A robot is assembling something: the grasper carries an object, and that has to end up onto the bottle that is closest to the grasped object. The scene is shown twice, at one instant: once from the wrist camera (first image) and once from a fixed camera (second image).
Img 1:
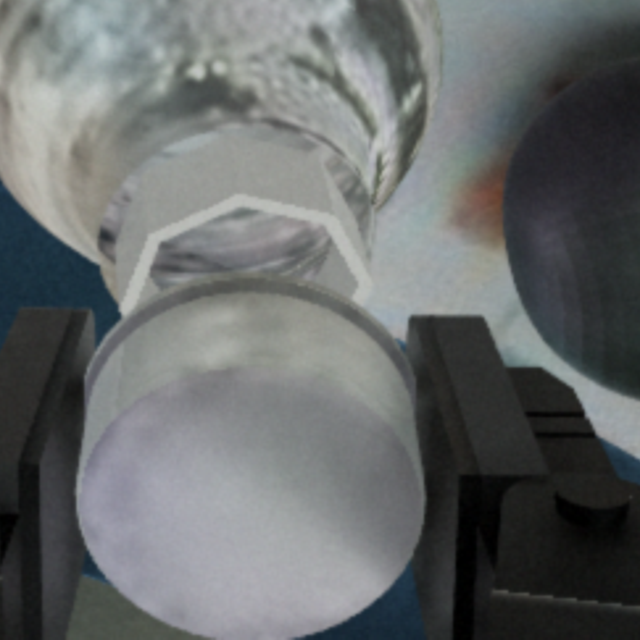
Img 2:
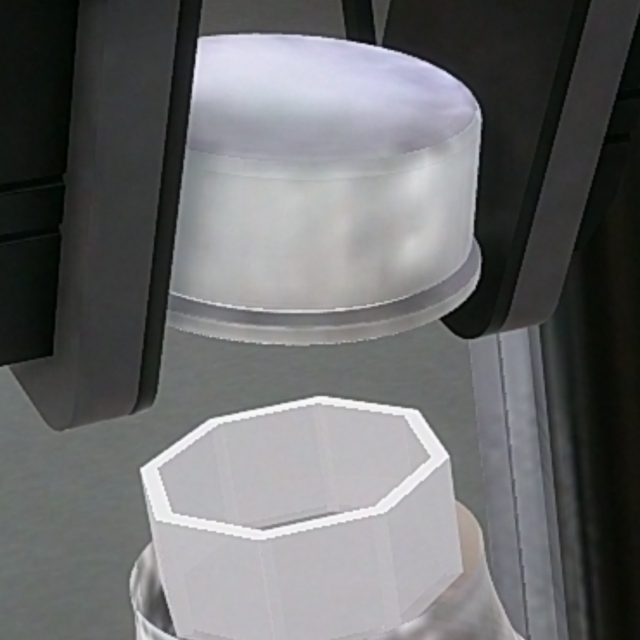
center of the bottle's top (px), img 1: [246, 296]
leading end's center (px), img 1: [249, 416]
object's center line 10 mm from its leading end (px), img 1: [249, 483]
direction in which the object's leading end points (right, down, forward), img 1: [0.04, -0.42, 0.90]
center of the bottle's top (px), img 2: [292, 462]
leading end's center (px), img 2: [280, 257]
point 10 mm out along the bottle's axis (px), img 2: [274, 350]
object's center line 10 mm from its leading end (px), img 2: [286, 138]
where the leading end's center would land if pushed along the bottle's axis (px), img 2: [311, 455]
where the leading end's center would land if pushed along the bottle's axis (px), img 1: [229, 297]
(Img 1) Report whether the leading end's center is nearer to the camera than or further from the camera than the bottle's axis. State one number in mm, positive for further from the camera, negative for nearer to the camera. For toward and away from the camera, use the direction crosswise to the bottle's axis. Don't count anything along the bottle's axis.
-0.3
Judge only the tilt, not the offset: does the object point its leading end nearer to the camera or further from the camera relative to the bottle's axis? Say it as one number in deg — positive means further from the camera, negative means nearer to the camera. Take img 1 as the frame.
10
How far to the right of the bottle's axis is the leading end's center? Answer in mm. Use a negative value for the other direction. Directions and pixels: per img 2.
1.6
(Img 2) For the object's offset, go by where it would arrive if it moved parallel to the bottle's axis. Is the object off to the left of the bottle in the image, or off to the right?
It's off to the right.
